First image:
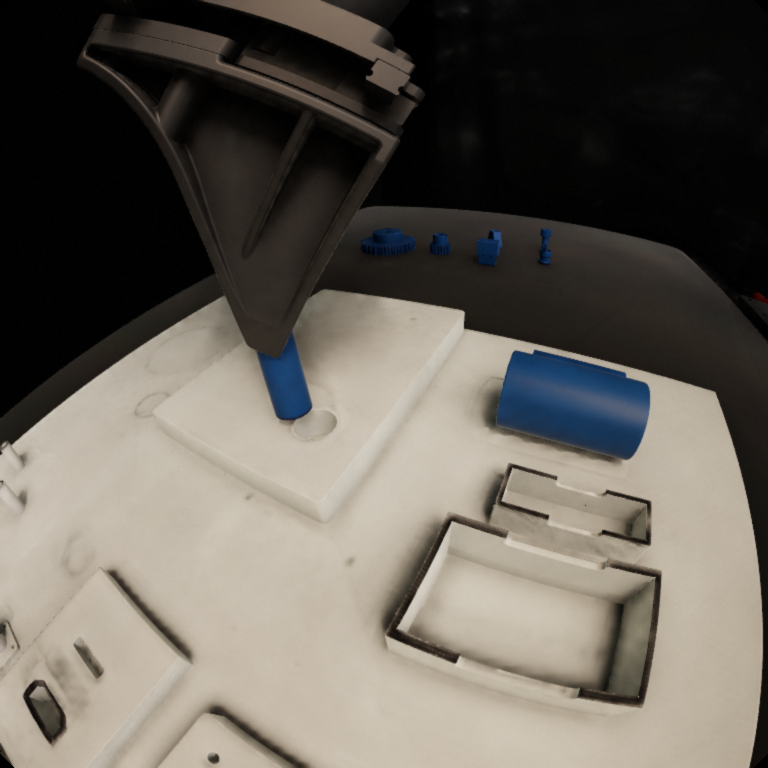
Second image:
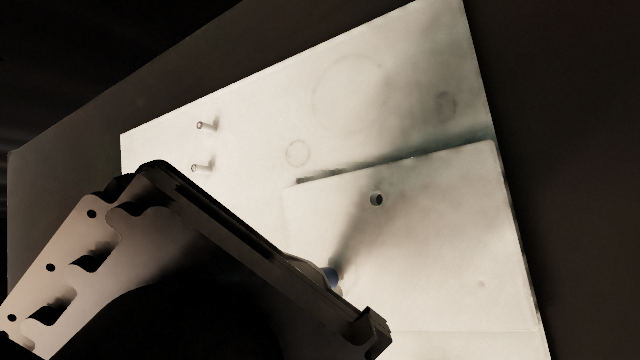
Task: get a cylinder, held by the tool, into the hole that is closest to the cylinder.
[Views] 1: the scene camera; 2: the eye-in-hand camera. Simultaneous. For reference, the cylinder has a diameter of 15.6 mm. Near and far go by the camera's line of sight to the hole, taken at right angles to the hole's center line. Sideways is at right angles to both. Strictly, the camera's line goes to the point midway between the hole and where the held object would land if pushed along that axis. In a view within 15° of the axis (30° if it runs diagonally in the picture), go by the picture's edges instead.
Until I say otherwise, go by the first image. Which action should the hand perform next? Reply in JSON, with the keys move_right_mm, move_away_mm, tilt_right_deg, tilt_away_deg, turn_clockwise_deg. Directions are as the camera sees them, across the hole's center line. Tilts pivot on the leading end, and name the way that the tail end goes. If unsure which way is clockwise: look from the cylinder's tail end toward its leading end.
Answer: {"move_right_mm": 6.8, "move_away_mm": -8.2, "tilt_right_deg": 2, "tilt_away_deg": -9, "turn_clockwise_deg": 0}
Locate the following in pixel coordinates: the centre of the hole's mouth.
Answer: (315, 423)
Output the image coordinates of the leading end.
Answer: (294, 410)
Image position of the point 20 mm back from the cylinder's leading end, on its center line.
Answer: (281, 366)
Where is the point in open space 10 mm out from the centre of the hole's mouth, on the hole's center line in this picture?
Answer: (310, 403)
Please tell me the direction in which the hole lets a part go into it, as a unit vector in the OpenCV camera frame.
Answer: [0.06, 0.80, 0.59]
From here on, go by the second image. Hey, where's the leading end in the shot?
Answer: (328, 278)
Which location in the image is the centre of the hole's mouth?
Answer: (331, 293)
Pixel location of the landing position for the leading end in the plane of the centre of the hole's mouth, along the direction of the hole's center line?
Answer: (330, 277)
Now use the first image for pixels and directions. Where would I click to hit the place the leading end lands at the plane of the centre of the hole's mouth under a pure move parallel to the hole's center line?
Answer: (295, 414)
